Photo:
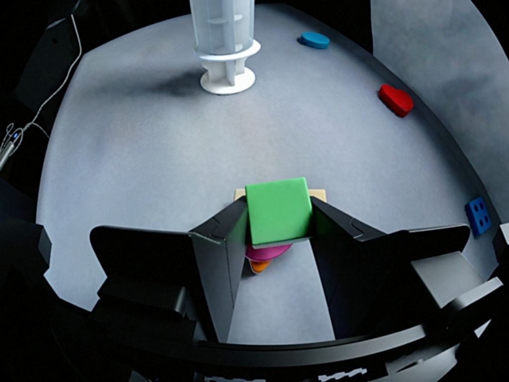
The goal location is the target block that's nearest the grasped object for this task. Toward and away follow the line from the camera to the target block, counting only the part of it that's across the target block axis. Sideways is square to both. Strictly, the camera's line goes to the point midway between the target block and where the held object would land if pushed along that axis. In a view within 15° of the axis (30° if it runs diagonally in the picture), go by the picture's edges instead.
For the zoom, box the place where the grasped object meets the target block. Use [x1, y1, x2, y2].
[170, 110, 400, 340]
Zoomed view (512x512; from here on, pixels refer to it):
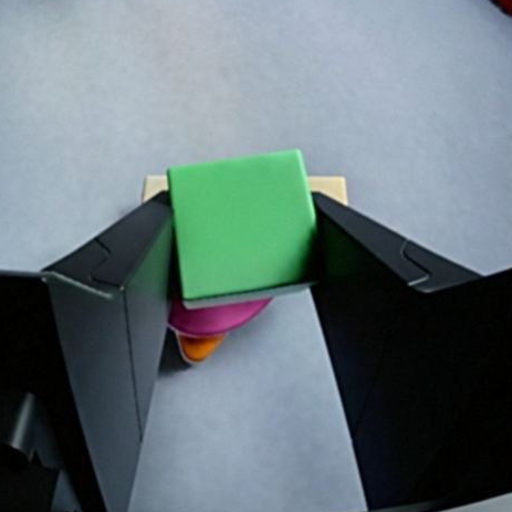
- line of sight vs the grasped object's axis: 11.8°
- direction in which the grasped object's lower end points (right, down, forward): [0.04, 0.33, 0.94]
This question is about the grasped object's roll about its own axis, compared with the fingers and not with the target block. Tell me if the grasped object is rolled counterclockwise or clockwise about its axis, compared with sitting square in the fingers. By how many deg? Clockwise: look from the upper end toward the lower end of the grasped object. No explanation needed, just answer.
counterclockwise, 8.3°
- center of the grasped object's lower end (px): [236, 247]
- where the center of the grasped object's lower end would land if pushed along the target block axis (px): [234, 251]
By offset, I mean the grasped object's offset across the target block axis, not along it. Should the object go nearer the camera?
No
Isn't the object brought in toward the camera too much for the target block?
Yes
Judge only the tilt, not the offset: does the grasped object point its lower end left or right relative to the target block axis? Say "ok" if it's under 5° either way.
ok
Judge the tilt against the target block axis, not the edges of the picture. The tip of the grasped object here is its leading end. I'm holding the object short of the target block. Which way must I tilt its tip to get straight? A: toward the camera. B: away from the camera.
A
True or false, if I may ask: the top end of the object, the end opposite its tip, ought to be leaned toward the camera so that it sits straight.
False
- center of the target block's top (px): [246, 212]
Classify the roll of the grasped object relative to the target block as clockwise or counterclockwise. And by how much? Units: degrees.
counterclockwise, 6.8°
